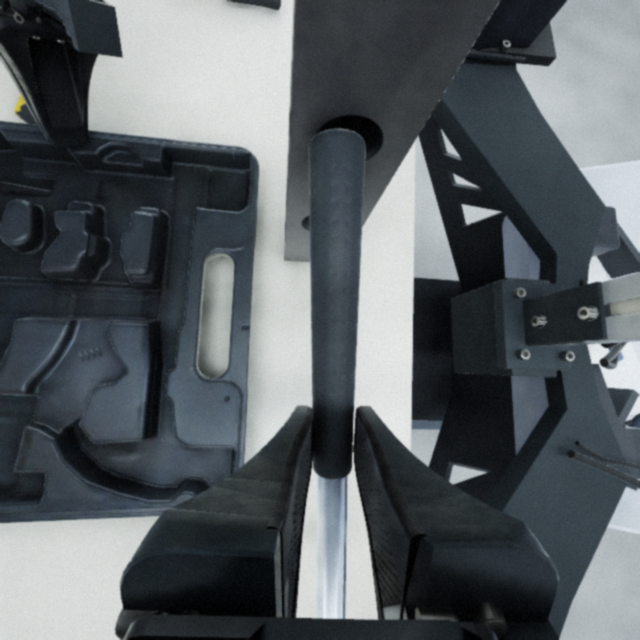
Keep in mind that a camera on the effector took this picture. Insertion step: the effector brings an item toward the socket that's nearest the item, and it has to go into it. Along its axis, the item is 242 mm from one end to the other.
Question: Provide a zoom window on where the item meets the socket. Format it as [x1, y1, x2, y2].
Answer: [150, 10, 490, 350]
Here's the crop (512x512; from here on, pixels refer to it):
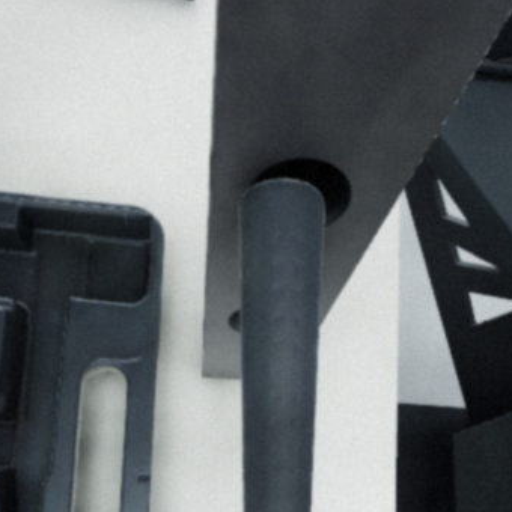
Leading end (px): [281, 200]
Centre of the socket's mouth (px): [299, 200]
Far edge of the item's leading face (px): [282, 222]
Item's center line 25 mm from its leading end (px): [280, 297]
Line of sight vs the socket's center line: 51°
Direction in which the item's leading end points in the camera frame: [0.02, -1.00, -0.03]
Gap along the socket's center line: 2 mm
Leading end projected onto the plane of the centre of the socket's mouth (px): [281, 193]
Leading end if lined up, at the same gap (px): [299, 207]
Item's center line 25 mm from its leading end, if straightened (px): [281, 290]

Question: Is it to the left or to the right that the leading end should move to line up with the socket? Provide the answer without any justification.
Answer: Right

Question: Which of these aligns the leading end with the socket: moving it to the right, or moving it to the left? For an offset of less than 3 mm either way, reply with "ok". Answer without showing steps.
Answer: Right

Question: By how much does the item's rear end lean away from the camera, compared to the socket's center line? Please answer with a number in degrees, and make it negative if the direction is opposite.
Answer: 10

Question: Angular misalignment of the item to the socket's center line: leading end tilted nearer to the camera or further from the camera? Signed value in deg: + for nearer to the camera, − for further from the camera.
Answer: 10

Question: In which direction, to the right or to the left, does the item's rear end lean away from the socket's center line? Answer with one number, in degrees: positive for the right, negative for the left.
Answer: -1

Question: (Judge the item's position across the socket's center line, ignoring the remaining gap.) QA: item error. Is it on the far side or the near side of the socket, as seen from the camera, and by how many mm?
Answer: Near side, 3 mm

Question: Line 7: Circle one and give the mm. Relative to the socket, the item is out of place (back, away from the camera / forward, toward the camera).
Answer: Forward, toward the camera, 3 mm
